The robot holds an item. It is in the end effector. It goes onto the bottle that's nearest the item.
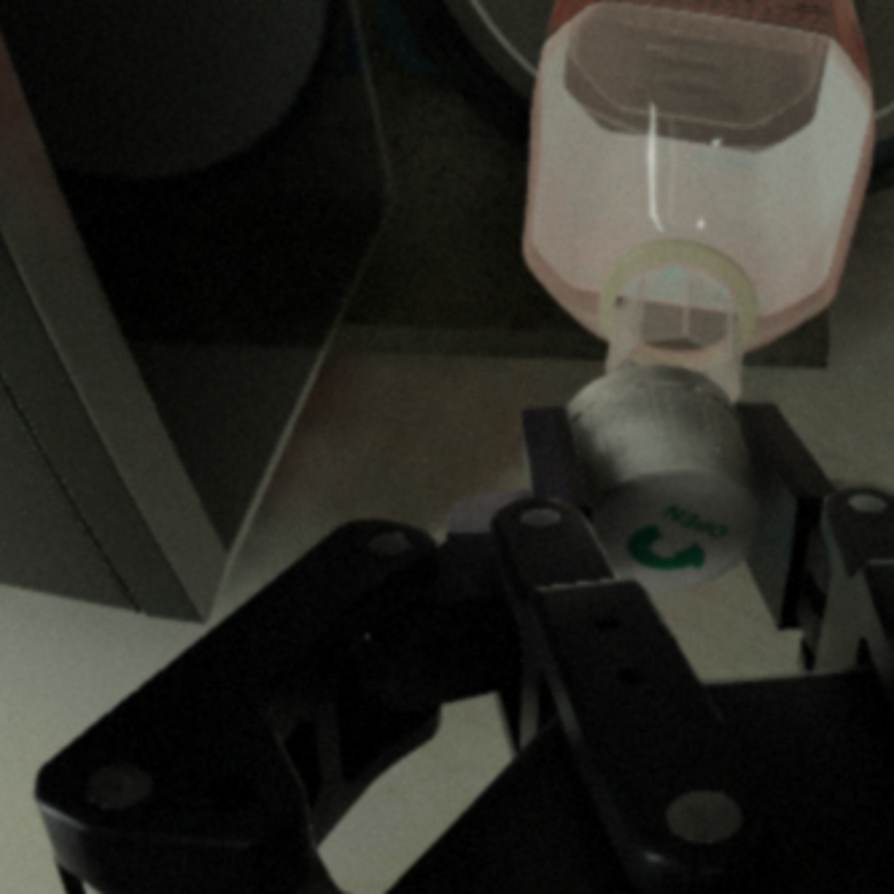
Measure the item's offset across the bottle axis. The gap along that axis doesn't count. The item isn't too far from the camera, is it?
No, it isn't.
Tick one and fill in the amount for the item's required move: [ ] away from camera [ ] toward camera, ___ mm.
Away from camera, 4.9 mm
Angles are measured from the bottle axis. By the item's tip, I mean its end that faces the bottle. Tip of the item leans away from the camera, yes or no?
Yes
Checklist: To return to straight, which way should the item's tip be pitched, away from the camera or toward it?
The tip should be pitched 4° toward the camera.
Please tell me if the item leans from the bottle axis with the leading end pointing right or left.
left
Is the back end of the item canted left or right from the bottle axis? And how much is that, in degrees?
13° right
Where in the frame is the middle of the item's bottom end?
(644, 434)
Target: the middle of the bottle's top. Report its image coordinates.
(673, 383)
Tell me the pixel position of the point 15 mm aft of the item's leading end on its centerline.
(656, 499)
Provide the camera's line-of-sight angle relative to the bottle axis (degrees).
44
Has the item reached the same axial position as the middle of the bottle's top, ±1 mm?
no
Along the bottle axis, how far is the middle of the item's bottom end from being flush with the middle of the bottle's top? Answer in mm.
18.2 mm
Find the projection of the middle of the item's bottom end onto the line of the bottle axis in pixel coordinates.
(666, 456)
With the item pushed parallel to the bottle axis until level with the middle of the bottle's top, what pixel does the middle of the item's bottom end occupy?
(653, 360)
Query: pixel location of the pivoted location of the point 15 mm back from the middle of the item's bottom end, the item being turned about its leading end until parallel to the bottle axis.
(635, 502)
